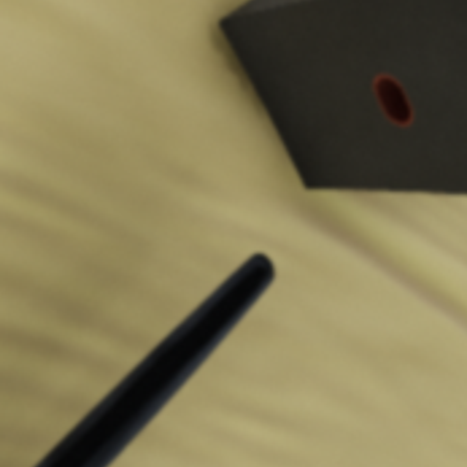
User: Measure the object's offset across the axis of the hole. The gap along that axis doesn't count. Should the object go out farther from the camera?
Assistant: No

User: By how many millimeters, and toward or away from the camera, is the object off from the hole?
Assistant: 2.9 mm away from the camera.

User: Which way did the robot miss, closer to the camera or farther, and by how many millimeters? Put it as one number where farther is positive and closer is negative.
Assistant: +2.9 mm

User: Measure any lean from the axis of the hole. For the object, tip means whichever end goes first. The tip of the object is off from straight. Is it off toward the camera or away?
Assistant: toward

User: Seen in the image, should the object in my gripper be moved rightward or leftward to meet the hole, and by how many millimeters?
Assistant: Leftward, 3.4 mm
